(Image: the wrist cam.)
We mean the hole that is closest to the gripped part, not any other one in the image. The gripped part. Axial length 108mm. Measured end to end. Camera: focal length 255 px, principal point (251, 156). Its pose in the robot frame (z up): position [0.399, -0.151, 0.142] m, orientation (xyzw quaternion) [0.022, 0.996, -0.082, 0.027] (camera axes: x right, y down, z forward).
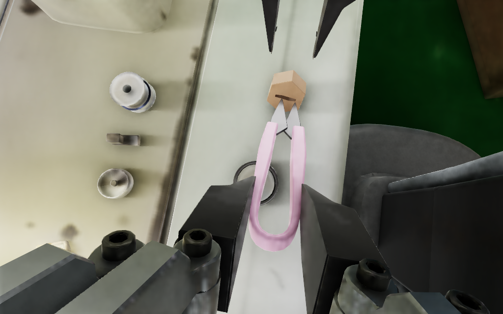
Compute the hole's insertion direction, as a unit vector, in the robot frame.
[-0.18, -0.82, -0.54]

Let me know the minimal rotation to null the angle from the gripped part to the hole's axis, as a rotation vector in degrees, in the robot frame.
[-7, 2, 0]

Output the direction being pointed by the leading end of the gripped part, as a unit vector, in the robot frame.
[-0.17, -0.76, -0.63]

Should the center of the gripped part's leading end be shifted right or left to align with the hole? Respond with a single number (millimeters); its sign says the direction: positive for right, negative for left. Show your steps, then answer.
Leading end at (288, 101), hole at (285, 98)
Gap along the axis ≈ 3.2 mm
Pushed straight in, it lands at (288, 98)
Its miss has a component of 3.4 px right
Scale that way ≈ 1.47 px/mm
Offset = 3.4 / 1.47 = 2.3 mm
=> -2.3

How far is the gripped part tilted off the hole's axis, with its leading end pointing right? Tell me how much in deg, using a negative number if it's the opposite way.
0

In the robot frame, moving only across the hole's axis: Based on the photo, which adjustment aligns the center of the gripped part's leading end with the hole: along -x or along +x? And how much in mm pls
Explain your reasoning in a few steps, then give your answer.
Move right ≈ -2.3 mm, along [-0.98, 0.21, 0.02]
Move farther from the camera ≈ -0.1 mm, along [0.10, 0.53, -0.84]
x: -2.3 × -0.98 + -0.1 × 0.1 = 2.2 mm
=> +x, 2.2 mm

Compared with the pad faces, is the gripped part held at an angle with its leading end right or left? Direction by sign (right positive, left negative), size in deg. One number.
1

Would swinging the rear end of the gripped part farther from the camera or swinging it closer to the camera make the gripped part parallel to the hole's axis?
Farther
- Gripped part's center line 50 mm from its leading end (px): (282, 147)
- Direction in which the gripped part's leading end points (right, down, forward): [0.17, -0.65, 0.74]
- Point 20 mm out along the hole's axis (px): (282, 116)
